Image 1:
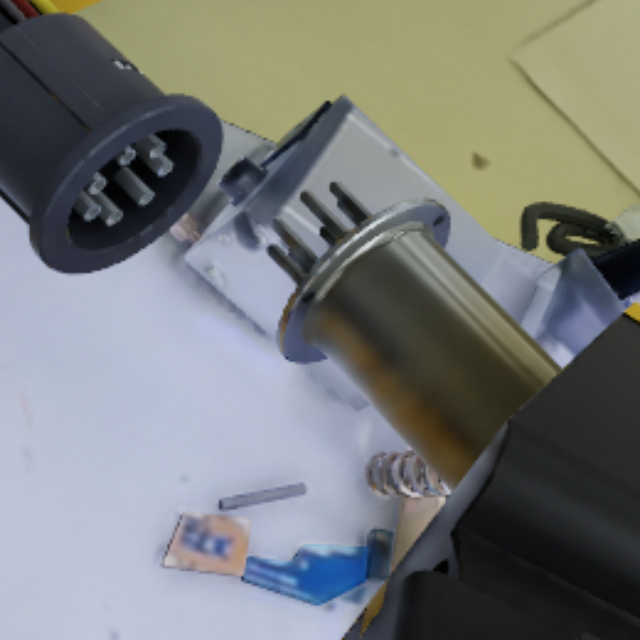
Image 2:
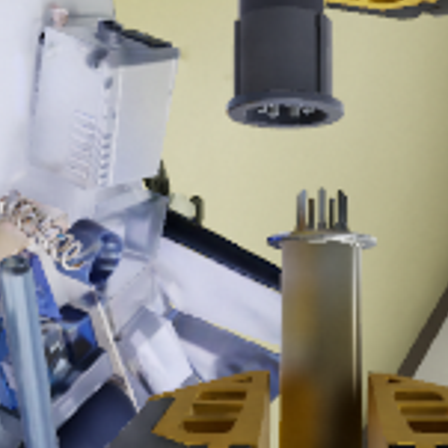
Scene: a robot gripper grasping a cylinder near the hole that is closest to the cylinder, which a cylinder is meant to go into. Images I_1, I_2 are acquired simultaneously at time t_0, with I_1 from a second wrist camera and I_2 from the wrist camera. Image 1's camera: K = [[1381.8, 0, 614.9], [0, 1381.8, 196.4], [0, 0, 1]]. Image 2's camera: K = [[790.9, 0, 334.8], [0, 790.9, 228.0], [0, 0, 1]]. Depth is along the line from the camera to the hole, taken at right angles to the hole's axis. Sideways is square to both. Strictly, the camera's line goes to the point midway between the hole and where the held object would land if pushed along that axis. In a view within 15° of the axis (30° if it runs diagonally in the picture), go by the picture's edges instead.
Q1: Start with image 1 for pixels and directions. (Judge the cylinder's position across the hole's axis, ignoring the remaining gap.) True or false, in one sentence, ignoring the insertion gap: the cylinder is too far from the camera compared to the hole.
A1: True, it is too far from the camera.

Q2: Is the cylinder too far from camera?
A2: Yes

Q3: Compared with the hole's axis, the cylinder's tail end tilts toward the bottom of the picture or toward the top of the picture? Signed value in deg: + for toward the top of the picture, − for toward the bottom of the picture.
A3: -3

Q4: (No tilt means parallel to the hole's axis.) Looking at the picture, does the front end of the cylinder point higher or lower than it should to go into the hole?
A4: higher

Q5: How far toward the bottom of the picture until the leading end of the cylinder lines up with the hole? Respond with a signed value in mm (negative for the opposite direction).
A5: 13.1

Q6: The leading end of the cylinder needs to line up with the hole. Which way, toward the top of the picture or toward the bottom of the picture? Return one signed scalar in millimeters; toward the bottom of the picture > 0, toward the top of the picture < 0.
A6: 13.1

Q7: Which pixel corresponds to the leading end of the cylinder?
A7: [304, 217]

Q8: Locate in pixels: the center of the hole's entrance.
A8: [136, 191]

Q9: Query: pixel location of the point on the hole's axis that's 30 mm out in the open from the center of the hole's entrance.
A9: [285, 337]

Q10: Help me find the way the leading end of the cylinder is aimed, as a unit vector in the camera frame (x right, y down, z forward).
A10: [-0.69, -0.65, 0.31]

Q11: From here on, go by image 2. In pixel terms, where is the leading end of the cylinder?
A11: [321, 193]

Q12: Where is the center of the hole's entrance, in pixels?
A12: [285, 115]

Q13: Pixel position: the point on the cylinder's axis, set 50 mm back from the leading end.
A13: [320, 385]

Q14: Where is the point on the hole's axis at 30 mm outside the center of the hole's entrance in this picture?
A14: [285, 232]

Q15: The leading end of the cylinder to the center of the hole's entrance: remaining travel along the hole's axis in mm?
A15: 18.5 mm

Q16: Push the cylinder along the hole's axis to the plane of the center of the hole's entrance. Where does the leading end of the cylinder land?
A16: [321, 124]

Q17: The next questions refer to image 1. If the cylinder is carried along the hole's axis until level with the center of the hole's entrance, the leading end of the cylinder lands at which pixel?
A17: [215, 132]

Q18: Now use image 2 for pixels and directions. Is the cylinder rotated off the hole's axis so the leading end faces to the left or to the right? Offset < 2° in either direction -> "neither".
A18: neither

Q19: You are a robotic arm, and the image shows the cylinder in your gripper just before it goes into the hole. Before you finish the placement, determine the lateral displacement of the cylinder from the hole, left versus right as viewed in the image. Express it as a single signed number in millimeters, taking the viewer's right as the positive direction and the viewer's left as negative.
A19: +9.5 mm

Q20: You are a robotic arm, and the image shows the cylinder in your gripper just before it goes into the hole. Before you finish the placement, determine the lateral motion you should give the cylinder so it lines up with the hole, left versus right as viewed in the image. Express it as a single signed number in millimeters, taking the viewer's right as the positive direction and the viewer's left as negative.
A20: -9.5 mm
